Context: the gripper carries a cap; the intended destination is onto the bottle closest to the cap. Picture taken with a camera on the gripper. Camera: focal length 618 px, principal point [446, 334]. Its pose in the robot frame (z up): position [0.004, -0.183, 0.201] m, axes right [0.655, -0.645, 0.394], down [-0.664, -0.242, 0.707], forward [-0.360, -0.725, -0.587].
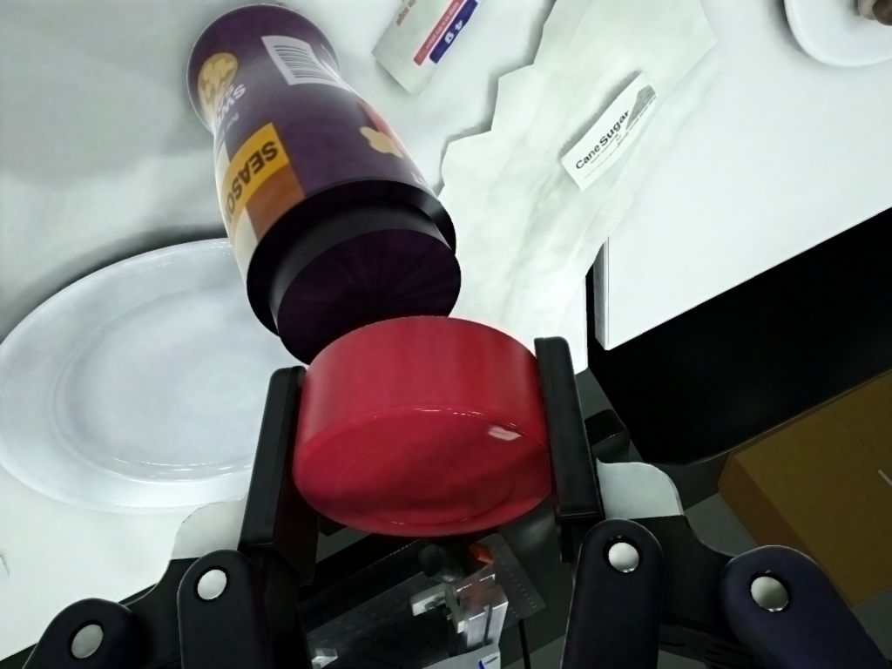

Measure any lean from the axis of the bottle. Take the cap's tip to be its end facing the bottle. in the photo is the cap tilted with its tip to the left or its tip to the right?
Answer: right
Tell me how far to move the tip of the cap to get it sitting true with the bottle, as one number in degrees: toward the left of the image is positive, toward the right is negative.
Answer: 20.4°
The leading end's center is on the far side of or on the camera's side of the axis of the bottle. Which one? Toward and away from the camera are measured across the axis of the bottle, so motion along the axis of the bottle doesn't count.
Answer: Far side
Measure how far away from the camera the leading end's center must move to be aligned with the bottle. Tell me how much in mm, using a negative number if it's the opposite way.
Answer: -6
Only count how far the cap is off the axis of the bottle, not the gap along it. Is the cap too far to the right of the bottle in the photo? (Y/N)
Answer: Y
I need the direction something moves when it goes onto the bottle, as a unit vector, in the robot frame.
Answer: [0.00, 0.00, -1.00]
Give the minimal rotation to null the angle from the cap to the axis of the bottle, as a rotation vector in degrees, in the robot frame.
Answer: [16, 14, 0]
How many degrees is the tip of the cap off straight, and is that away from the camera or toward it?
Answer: 6.2°, away from the camera
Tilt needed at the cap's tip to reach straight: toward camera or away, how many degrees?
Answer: Toward, 6.2°
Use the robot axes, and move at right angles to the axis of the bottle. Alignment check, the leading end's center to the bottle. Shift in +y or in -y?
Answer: +y
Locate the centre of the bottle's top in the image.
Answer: [373, 306]
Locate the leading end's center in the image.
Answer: [425, 396]
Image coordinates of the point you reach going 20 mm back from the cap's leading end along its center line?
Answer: [426, 484]
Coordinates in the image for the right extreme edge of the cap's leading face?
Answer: [544, 375]
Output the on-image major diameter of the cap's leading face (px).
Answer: 242 px
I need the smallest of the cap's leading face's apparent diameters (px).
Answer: 142 px
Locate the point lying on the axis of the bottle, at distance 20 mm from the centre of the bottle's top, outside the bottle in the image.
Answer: [406, 374]
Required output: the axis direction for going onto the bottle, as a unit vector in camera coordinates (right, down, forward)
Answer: [-0.39, -0.71, 0.59]
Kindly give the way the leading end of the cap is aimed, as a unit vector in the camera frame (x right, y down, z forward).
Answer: [-0.03, -0.75, 0.66]
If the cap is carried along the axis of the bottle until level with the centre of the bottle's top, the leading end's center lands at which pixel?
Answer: [388, 320]
